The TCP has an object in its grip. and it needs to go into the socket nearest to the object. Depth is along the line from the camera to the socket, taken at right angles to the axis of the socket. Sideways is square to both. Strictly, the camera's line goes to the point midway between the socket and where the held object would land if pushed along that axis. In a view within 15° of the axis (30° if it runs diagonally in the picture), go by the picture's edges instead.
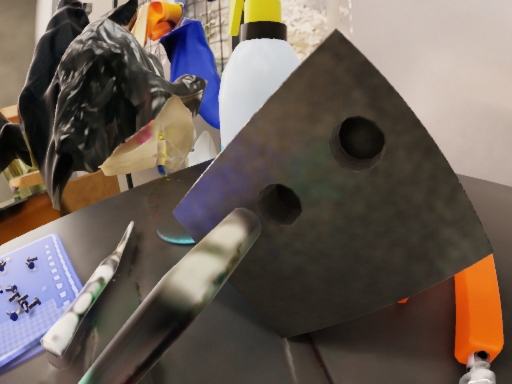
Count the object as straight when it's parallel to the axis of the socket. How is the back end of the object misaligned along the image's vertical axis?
Tilted down
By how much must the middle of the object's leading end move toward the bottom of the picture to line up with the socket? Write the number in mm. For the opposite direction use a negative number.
+3
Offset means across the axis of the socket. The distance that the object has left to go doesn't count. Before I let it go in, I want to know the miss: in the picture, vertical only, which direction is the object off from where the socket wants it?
Up
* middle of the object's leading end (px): [245, 223]
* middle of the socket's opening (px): [279, 206]
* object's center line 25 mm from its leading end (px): [196, 277]
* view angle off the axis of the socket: 34.1°
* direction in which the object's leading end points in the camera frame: [0.44, -0.43, 0.79]
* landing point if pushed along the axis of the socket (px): [272, 199]
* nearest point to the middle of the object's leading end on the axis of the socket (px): [253, 231]
